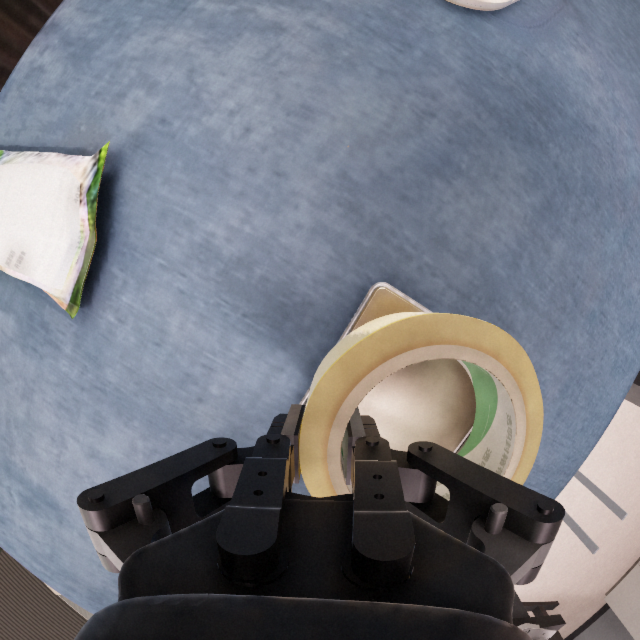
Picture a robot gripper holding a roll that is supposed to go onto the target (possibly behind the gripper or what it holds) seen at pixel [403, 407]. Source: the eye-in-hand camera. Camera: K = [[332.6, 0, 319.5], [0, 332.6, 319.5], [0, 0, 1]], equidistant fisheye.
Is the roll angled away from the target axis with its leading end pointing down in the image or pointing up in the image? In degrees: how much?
down, 8°
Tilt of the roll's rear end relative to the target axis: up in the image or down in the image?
up
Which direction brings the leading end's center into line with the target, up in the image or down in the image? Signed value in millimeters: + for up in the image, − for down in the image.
-0.5
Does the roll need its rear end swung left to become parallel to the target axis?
no
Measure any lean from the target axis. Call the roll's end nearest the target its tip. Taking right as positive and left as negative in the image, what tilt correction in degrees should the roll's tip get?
-4°
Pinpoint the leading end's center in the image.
(409, 413)
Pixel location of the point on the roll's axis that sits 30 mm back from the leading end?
(423, 434)
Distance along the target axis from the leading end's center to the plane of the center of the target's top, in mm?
9.3 mm
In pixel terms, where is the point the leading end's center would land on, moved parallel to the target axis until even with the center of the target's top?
(404, 406)
